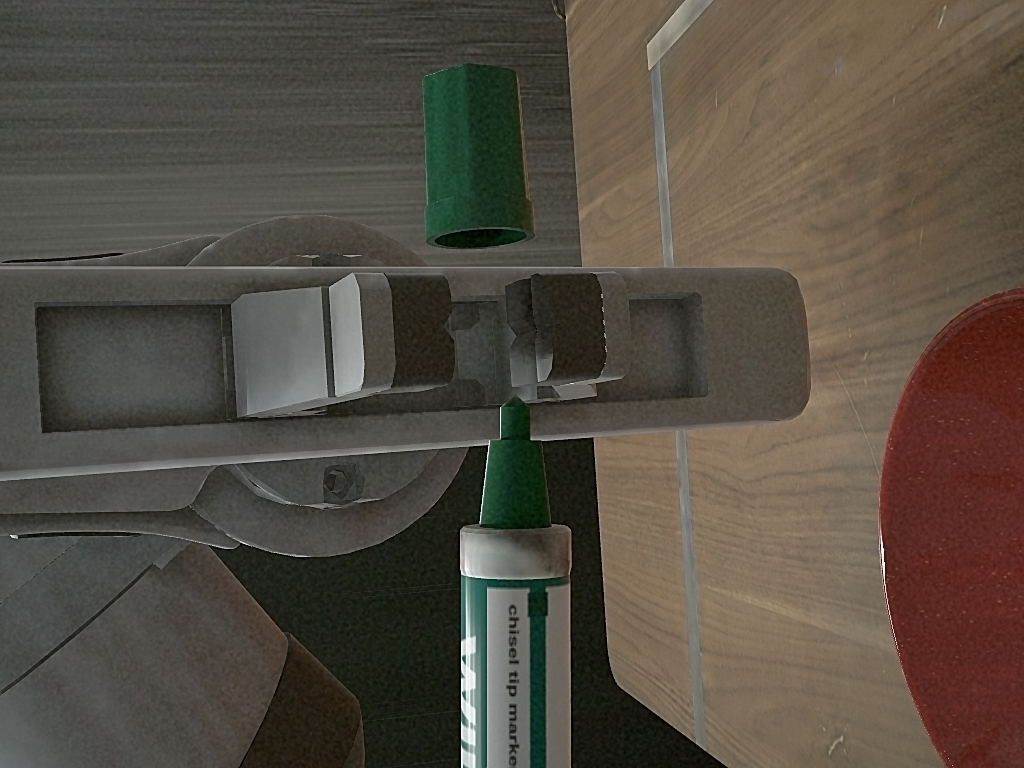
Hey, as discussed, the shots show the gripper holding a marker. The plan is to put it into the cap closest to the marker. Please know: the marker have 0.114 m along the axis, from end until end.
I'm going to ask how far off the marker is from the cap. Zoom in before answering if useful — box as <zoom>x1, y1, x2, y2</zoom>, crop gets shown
<zoom>270, 50, 880, 660</zoom>
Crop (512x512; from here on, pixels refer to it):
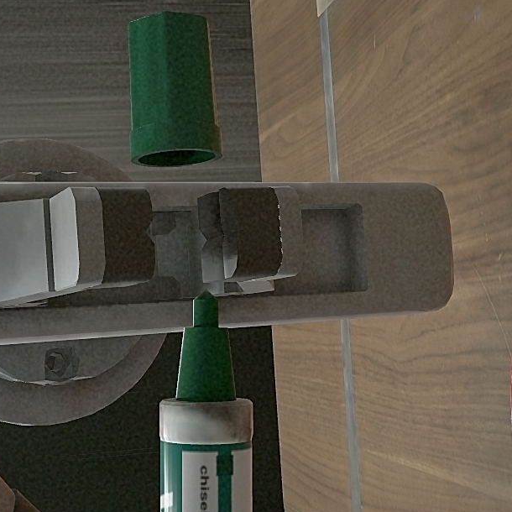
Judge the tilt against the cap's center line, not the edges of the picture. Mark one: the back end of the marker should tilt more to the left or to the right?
right
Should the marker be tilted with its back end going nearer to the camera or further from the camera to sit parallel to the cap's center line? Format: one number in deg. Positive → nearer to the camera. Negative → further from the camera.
0
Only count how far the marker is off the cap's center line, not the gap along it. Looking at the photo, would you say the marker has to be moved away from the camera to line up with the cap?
Yes
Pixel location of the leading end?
[205, 289]
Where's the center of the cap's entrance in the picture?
[176, 158]
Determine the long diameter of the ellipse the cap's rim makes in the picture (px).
77 px
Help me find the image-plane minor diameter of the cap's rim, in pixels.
15 px
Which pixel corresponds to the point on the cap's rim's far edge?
[177, 165]
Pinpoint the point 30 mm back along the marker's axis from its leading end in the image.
[206, 455]
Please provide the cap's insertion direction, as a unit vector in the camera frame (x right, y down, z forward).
[-0.06, -1.00, 0.07]
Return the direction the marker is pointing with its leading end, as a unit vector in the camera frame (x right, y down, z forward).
[0.00, -1.00, 0.06]
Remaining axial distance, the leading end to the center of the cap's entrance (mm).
25.9 mm
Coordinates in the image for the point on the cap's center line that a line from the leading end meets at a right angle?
[185, 292]
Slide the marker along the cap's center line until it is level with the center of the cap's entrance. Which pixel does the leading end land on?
[196, 148]
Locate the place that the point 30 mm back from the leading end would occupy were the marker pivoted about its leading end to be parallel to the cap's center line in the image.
[216, 455]
